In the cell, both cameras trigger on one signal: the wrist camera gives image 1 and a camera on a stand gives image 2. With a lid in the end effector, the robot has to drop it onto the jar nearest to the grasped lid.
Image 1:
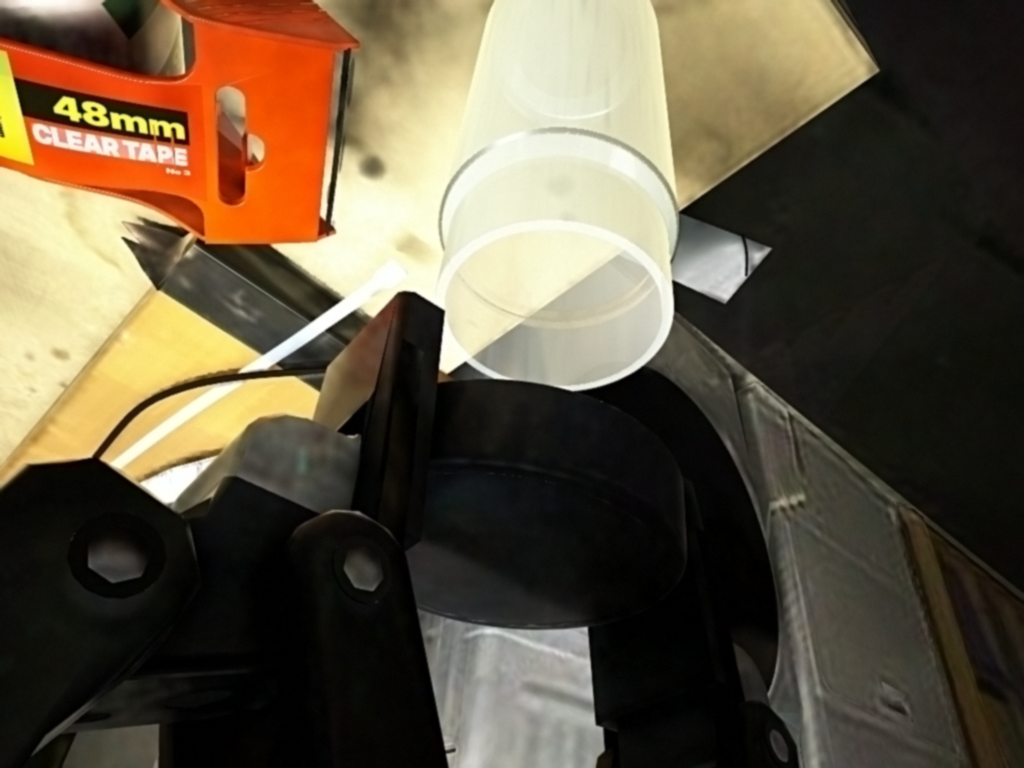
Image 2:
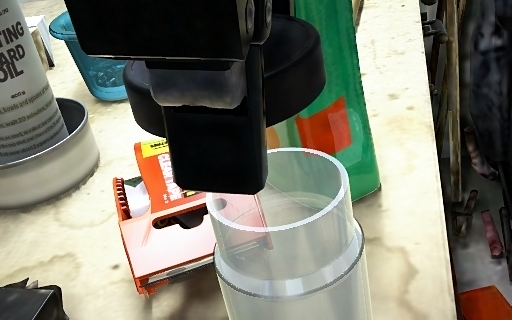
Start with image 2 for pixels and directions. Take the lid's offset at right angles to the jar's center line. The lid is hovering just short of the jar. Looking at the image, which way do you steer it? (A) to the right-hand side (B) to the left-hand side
A
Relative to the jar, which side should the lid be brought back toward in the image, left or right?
Right
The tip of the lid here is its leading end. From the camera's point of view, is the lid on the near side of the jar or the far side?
The far side.
